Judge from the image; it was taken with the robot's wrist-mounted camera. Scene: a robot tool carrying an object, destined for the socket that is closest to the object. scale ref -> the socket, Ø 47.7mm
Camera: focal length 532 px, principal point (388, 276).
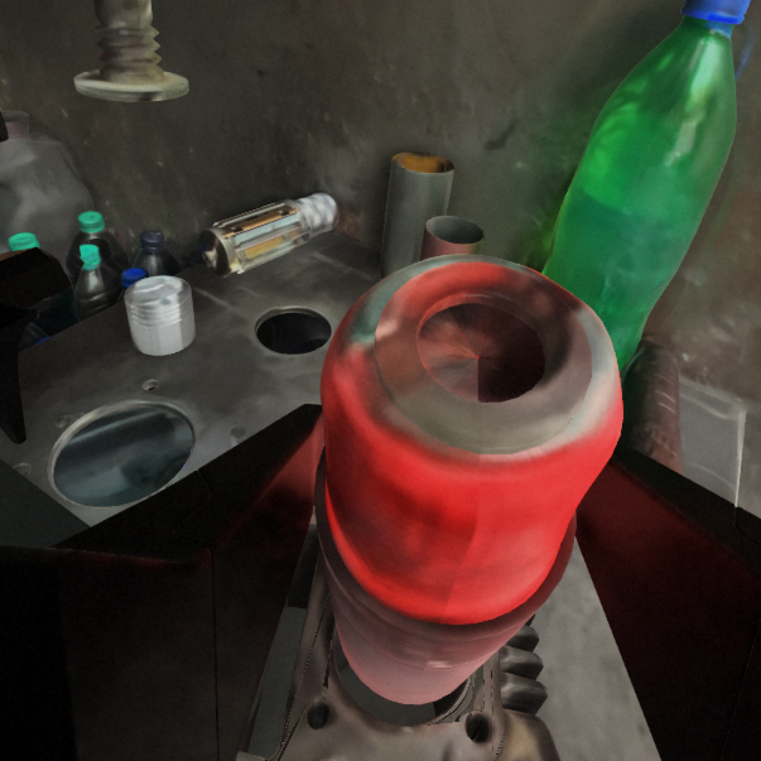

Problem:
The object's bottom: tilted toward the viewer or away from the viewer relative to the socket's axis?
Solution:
away
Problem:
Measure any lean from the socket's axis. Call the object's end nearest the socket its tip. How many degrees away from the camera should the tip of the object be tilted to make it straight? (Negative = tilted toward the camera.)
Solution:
-14°
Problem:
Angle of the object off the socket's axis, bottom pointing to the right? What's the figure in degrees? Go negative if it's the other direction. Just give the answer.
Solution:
0
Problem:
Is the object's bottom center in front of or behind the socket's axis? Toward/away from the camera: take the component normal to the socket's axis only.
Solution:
in front
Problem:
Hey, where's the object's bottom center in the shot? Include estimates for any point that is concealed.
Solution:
(410, 609)
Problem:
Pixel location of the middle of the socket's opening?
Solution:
(402, 639)
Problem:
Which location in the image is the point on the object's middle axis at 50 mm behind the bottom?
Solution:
(423, 561)
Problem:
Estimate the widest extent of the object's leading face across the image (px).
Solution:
173 px
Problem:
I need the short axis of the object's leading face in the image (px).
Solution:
147 px
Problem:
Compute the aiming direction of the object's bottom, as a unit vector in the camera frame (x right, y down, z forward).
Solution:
[-0.03, 0.69, 0.72]
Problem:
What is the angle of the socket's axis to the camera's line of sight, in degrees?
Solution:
24°
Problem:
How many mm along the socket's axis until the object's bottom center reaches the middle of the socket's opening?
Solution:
31.1 mm
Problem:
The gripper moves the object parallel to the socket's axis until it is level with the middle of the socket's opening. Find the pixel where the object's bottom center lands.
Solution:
(398, 654)
